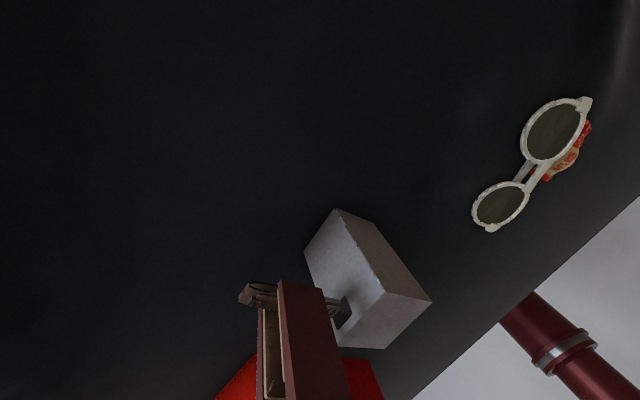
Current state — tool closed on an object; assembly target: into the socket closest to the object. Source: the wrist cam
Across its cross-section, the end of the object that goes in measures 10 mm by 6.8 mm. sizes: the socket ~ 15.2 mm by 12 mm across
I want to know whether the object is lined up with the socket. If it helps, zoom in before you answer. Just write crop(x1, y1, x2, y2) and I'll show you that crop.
crop(290, 240, 390, 340)
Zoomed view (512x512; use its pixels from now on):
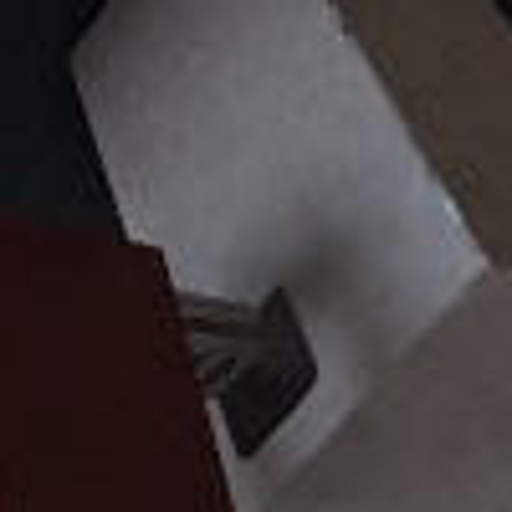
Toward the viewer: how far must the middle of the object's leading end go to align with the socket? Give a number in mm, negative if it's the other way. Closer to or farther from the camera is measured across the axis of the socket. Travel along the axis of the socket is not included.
1.6
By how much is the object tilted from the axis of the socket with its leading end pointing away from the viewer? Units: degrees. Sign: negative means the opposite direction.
-0.1
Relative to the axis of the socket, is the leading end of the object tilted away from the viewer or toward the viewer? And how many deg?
0.1° toward
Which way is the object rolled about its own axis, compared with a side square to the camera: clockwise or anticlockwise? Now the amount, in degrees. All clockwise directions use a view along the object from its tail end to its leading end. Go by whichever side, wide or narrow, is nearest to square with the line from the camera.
35.8° anticlockwise
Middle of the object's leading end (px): (236, 353)
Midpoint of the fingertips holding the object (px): (2, 305)
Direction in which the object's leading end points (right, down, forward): [0.80, 0.33, 0.50]
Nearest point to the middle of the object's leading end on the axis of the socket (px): (244, 370)
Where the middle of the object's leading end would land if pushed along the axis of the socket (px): (253, 355)
